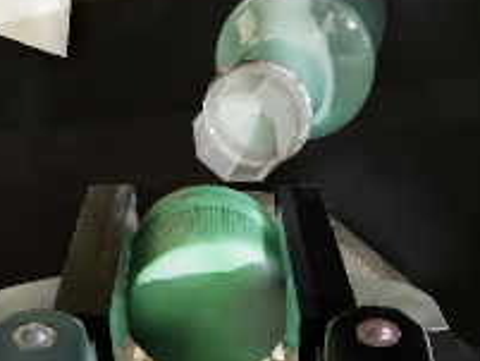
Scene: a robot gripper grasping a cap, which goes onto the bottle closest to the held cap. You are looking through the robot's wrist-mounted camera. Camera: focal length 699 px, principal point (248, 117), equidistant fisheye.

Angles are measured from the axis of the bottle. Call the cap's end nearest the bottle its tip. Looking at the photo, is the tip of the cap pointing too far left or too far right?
It's pointing too far left.

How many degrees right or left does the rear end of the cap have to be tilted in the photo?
16° left.

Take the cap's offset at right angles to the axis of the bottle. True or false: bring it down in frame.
False

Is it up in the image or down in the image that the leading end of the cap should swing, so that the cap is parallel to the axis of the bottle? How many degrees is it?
down, 2°
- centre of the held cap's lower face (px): (207, 250)
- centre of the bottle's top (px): (238, 139)
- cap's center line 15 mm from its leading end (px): (207, 302)
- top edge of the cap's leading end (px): (205, 184)
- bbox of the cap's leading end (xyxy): [134, 184, 281, 309]
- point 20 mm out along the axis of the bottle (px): (211, 175)
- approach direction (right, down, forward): [0.24, -0.31, 0.92]
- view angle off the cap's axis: 31°
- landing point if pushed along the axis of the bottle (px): (255, 170)
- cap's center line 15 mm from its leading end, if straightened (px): (179, 297)
